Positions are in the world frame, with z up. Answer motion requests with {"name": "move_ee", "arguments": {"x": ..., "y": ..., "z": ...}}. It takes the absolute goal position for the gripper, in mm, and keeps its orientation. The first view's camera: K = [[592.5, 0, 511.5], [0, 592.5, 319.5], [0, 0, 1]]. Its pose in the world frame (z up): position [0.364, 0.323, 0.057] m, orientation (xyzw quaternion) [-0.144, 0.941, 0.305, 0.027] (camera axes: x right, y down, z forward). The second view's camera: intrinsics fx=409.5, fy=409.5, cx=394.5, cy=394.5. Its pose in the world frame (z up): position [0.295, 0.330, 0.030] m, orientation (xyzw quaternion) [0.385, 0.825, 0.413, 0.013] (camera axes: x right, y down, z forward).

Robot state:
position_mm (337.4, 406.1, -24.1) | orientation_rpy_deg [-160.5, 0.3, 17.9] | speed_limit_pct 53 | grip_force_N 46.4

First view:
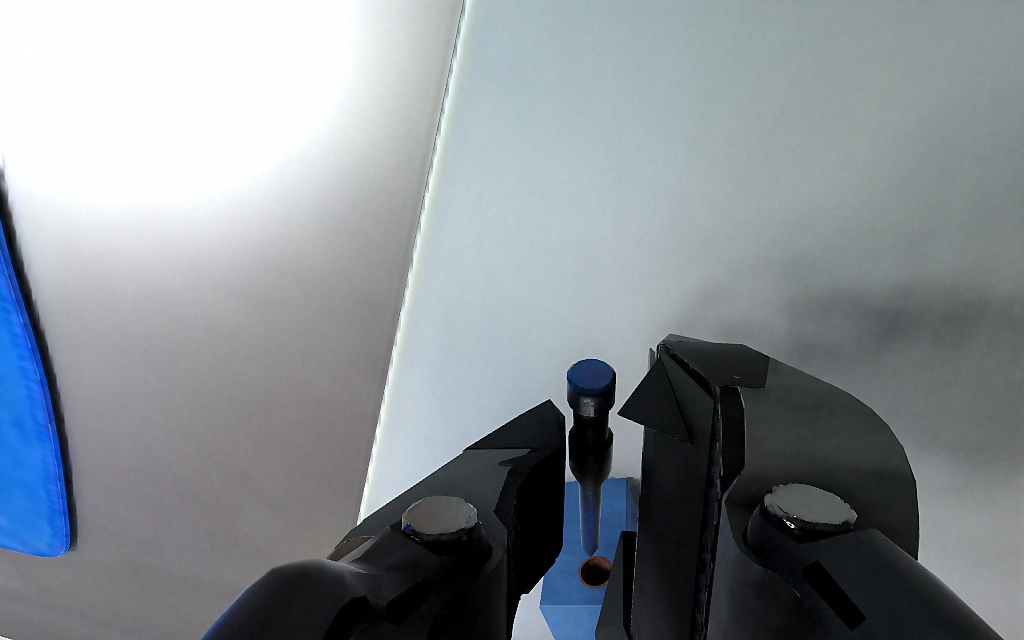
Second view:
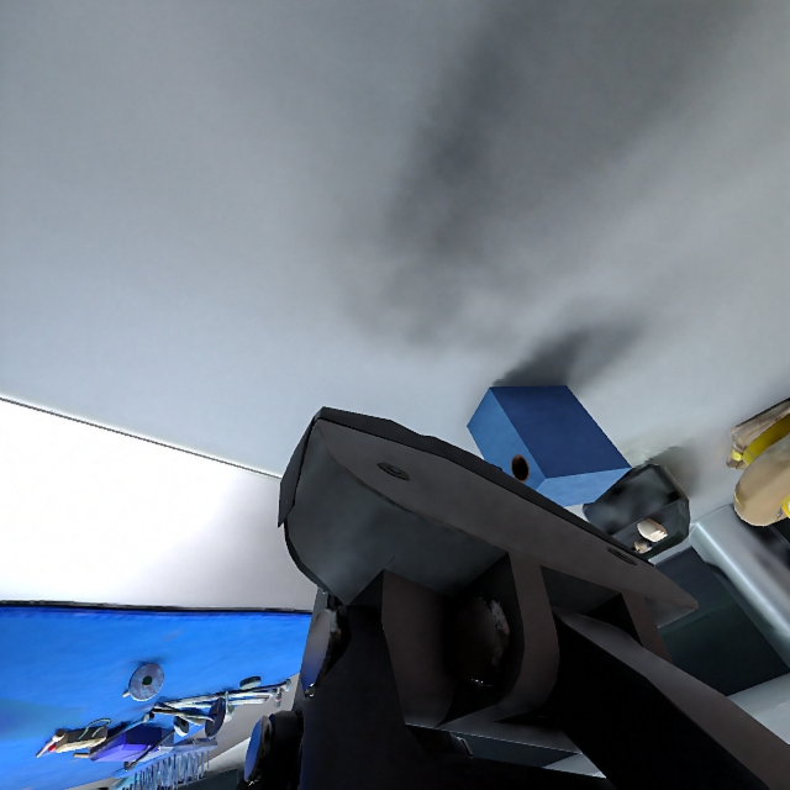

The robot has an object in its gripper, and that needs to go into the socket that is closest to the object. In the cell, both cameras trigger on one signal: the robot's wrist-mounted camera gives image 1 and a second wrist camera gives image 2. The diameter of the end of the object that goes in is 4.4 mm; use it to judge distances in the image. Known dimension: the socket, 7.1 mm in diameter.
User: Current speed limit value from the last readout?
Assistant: 53%
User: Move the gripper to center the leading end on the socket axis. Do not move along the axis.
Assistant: {"name": "move_ee", "arguments": {"x": 337.6, "y": 406.2, "z": -24.2}}
